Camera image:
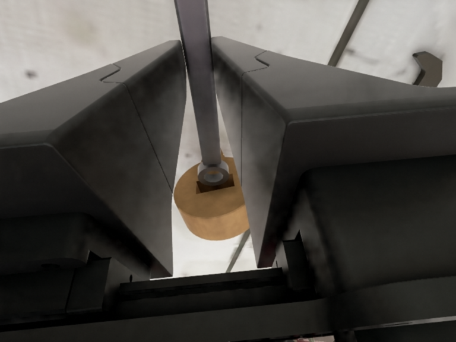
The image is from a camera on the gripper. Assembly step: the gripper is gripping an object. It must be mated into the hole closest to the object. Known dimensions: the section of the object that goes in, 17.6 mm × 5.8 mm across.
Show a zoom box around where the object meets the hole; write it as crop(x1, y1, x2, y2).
crop(130, 50, 300, 220)
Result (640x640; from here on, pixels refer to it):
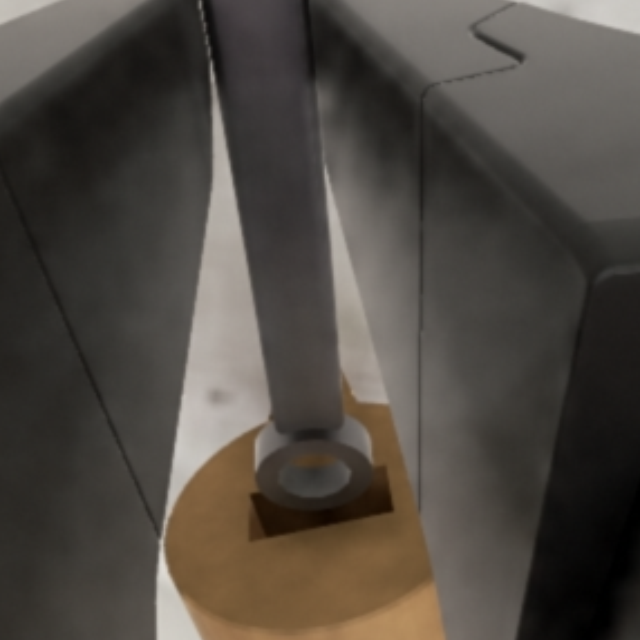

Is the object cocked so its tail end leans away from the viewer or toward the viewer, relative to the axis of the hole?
Toward

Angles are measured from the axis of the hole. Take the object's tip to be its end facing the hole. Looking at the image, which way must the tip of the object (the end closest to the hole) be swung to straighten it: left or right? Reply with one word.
right

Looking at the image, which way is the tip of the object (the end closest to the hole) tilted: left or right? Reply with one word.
left

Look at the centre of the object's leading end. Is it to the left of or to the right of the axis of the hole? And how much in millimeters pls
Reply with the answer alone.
0.2 mm right

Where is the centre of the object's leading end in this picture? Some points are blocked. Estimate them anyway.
[318, 494]

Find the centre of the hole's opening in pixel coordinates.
[319, 502]

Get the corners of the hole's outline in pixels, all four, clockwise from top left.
[249, 493], [385, 464], [393, 511], [248, 542]

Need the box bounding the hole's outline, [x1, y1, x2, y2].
[248, 464, 393, 542]

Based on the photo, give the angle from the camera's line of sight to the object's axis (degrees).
35

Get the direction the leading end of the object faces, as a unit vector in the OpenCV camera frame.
[0.04, 0.61, 0.79]

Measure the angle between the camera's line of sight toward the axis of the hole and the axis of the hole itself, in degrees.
48

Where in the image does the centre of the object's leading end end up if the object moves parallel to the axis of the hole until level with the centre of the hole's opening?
[320, 502]
